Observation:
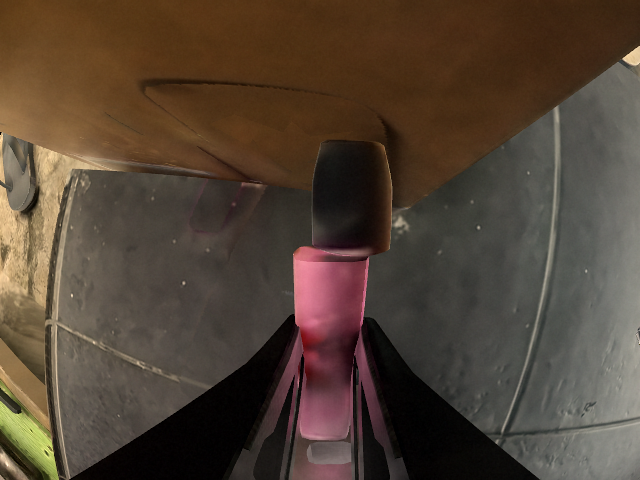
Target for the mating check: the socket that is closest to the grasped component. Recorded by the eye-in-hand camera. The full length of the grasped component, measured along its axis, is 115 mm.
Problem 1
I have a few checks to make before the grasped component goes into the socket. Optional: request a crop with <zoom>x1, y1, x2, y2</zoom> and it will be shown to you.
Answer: <zoom>220, 240, 460, 480</zoom>
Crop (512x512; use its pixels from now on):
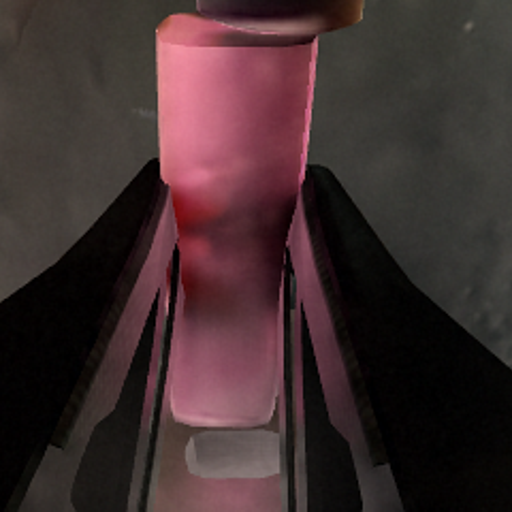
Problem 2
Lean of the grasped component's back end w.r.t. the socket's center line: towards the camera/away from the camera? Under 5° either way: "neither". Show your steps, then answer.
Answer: If it were straight, the grasped component would be seen about 31° from end-on
It's seen about 32° from end-on
Its back end leans 32 - 31 = 1° away from the camera, so its leading end points towards the camera
So: neither
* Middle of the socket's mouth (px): (235, 453)
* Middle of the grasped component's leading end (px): (222, 406)
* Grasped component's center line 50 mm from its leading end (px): (229, 235)
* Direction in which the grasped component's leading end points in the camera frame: [-0.01, 0.91, 0.41]
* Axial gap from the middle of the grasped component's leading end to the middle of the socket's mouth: 17.7 mm
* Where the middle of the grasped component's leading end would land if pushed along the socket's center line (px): (226, 444)
